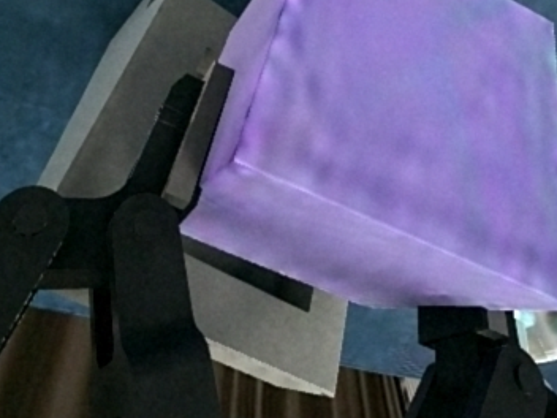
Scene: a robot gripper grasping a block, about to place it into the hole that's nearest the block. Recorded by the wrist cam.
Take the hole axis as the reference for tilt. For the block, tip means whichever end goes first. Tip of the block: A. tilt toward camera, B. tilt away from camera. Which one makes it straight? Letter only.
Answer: A
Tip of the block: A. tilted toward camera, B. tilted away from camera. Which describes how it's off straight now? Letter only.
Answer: B
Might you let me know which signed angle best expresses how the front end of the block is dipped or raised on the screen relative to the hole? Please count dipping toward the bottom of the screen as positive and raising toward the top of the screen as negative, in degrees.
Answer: +5°
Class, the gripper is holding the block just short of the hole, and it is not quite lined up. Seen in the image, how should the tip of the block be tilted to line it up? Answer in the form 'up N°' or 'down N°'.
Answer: up 5°
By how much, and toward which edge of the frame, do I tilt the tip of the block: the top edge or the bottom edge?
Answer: 5° toward the top edge
